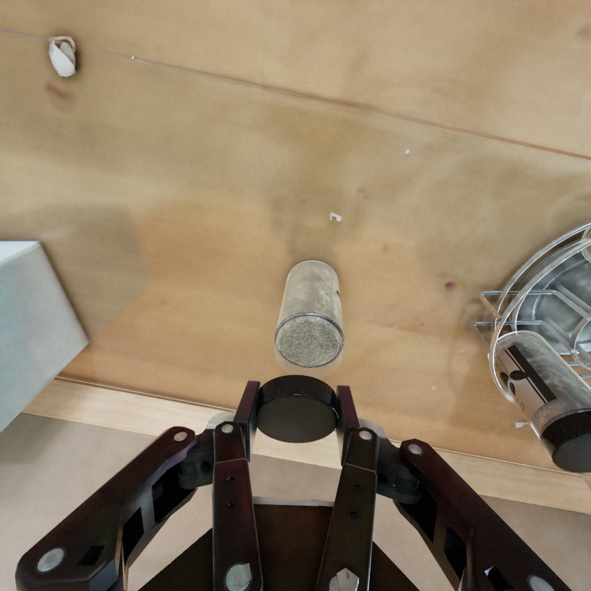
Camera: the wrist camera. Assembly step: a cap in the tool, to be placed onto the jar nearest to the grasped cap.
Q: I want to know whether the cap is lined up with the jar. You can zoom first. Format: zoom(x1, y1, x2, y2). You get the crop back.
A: zoom(200, 270, 370, 440)
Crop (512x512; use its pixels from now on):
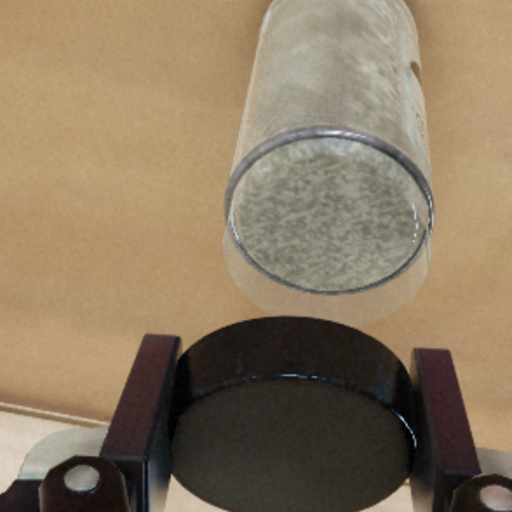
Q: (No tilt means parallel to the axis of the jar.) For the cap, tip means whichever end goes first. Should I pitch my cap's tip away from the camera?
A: Yes.
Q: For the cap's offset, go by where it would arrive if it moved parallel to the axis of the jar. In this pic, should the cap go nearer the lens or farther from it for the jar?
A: Nearer
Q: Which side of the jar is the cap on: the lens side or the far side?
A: the far side
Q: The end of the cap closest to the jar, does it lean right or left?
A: It leans left.
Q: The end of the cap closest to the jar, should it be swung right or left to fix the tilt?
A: It should be swung right.
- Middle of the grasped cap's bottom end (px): (290, 394)
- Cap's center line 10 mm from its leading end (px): (289, 444)
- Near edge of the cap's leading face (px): (296, 314)
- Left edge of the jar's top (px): (222, 245)
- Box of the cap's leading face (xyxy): [169, 315, 412, 462]
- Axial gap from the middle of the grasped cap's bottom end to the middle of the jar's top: 20.4 mm
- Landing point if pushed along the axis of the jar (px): (298, 312)
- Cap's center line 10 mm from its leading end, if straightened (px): (286, 441)
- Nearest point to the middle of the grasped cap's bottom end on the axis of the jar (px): (321, 334)
